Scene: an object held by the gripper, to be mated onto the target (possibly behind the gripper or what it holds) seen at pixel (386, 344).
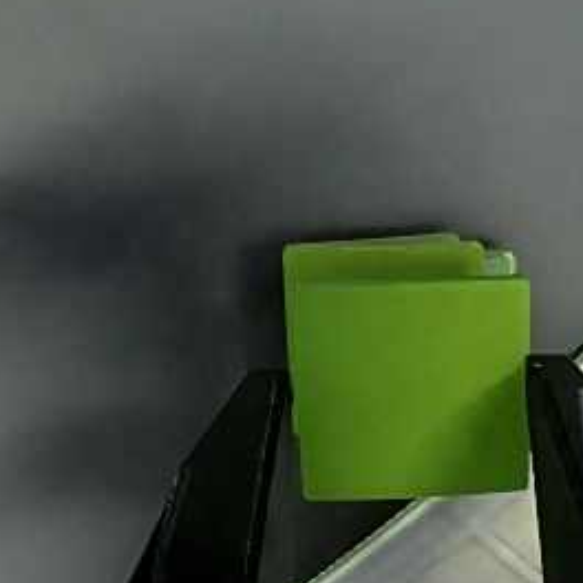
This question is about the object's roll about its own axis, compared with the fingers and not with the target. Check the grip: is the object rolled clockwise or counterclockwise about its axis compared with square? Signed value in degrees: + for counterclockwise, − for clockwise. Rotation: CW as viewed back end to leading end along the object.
1.2
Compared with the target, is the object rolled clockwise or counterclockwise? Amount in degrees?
Clockwise, 0.4°
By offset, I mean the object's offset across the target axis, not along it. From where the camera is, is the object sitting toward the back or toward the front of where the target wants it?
back
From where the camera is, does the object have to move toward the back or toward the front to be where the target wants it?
front
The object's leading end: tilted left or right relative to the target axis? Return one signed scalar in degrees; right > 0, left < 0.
0.2
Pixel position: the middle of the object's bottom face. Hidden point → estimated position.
[412, 387]
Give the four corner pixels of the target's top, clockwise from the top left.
[281, 248], [483, 242], [487, 430], [292, 437]
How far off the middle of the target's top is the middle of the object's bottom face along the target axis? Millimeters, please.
14 mm
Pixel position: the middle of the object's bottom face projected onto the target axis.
[389, 376]
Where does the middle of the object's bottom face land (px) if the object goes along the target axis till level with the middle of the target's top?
[406, 354]
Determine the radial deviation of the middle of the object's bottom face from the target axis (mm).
3 mm
